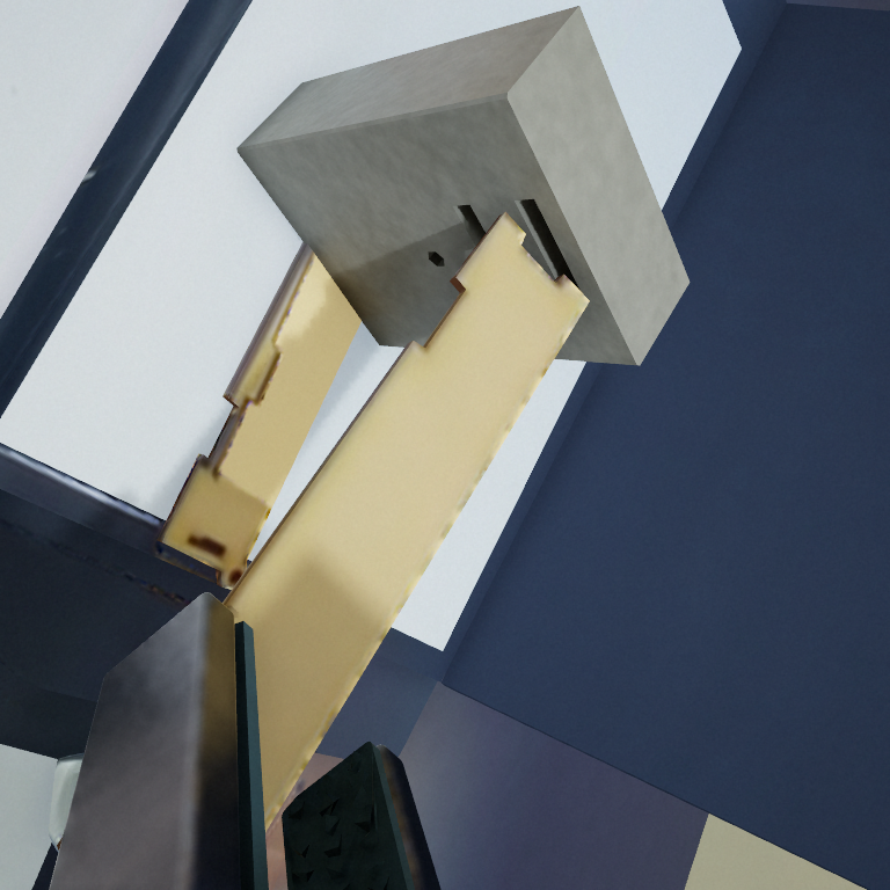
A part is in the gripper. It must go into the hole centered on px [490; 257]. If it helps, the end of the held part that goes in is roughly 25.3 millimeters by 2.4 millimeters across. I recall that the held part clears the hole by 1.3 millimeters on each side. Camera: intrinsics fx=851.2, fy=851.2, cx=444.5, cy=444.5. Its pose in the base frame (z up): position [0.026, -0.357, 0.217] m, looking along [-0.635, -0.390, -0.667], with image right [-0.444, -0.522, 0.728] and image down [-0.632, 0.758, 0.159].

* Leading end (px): (545, 258)
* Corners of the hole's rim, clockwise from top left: (452, 206), (469, 204), (526, 305), (509, 304)
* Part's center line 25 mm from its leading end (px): (484, 349)
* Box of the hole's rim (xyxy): [452, 204, 526, 305]
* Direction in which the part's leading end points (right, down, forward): [0.50, -0.77, 0.40]
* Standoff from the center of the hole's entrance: 4 mm
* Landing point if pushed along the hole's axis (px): (554, 246)

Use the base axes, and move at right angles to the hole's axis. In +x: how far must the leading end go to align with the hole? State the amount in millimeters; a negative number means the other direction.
-3

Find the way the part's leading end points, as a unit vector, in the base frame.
[0.01, -1.00, -0.02]

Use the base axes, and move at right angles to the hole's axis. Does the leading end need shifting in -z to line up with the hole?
Yes

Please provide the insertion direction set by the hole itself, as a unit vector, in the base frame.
[0.00, -1.00, 0.00]

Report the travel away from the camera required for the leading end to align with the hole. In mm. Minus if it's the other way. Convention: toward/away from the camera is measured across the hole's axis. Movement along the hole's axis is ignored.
+16

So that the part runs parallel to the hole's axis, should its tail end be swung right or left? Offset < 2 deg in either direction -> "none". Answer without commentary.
none

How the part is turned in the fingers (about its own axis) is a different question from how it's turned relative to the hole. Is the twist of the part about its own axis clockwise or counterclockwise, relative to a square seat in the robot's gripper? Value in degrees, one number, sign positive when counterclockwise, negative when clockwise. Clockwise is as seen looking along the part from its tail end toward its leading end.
+9

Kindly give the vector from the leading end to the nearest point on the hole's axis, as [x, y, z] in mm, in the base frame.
[-3.2, 0.0, -18.3]

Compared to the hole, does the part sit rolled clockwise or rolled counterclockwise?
Counterclockwise
